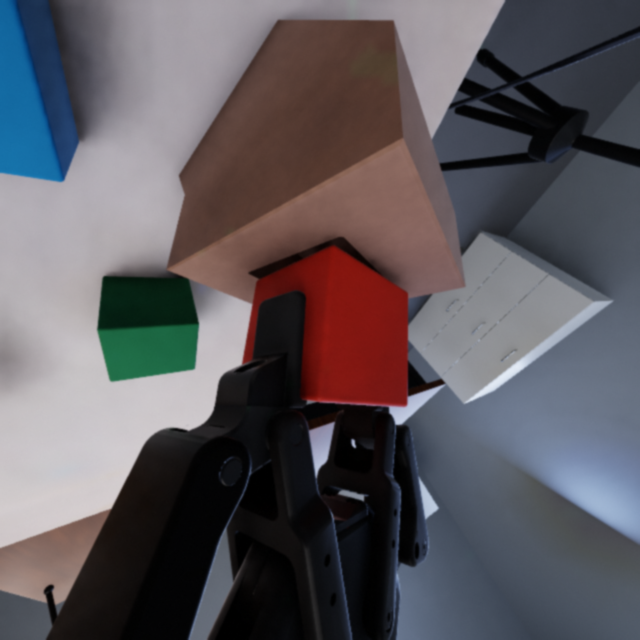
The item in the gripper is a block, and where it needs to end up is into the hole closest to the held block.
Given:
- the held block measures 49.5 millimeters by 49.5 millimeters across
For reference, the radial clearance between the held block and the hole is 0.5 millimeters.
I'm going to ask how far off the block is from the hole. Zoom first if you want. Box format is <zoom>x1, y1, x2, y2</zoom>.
<zoom>150, 180, 480, 510</zoom>
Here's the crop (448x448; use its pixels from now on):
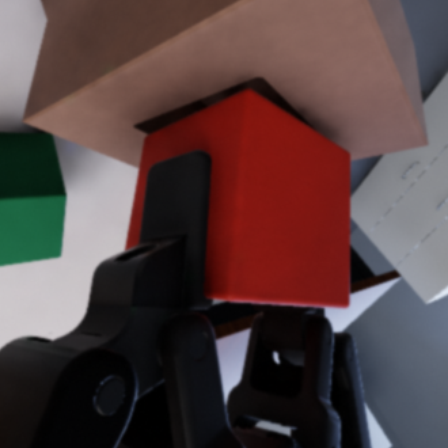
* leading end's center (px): (246, 143)
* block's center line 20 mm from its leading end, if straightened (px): (244, 200)
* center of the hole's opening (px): (236, 137)
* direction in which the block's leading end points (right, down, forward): [0.10, -0.96, 0.27]
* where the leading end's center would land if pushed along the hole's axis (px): (246, 132)
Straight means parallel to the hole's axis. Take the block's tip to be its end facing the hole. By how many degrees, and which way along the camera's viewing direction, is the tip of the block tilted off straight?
2° toward the camera
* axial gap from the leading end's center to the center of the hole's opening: 4 mm
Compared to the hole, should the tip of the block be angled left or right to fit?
Left.
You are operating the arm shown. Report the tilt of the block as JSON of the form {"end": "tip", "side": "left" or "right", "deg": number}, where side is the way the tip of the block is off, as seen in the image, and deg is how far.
{"end": "tip", "side": "right", "deg": 3}
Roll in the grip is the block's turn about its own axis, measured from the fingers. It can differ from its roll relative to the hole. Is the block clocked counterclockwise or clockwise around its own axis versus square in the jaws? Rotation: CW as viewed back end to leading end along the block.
counterclockwise
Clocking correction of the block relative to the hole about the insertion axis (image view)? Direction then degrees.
CW 10 deg
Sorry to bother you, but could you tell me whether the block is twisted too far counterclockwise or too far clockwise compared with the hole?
Counterclockwise
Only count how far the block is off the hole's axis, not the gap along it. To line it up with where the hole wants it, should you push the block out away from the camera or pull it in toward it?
Push out
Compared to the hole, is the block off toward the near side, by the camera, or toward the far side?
Toward the near side, 4 mm.
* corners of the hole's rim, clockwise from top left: (131, 126), (260, 75), (333, 147), (222, 172)
